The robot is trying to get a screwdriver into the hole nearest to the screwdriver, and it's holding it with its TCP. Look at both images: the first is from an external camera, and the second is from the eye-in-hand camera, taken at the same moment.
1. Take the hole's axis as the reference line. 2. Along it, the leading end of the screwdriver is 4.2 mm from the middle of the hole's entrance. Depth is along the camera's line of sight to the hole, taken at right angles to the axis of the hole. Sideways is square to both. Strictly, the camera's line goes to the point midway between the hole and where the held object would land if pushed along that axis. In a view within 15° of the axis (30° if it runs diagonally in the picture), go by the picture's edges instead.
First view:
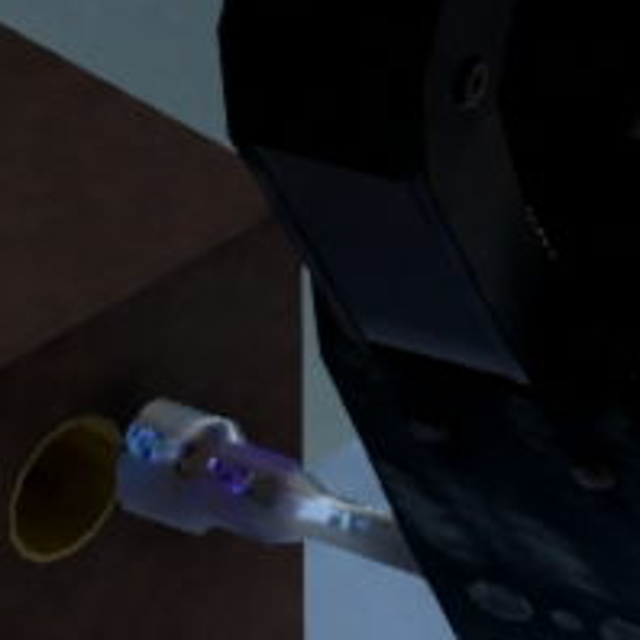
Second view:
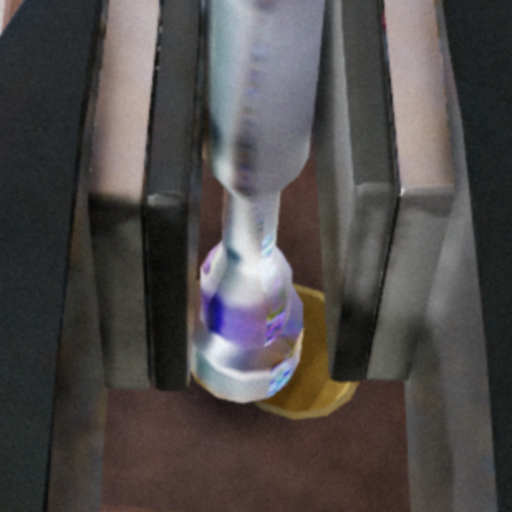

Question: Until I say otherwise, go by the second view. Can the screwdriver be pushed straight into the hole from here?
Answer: Not yet. Tilt the screwdriver's rear end 10.4° right and 7.7° away from the camera, pivoting on its leading end. Shift the screwdriver 3.9 mm right and 5.2 mm away from the camera. Then guide it straight in.
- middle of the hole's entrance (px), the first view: [68, 489]
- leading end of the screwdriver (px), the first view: [148, 455]
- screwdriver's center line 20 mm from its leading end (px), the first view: [340, 521]
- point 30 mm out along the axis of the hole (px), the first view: [309, 635]
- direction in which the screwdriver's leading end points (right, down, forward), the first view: [-0.85, -0.26, 0.46]
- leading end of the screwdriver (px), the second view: [242, 348]
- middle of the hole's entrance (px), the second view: [291, 348]
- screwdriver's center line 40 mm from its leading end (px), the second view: [255, 99]
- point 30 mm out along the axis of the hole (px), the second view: [393, 179]
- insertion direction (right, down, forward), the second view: [-0.23, 0.56, 0.79]
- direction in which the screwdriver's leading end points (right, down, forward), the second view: [-0.01, 0.55, 0.83]
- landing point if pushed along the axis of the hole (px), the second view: [231, 368]
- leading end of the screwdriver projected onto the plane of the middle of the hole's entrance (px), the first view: [115, 435]
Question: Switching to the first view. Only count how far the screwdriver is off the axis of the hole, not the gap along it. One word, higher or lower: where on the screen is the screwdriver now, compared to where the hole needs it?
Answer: higher
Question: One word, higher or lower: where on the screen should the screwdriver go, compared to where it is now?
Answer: lower
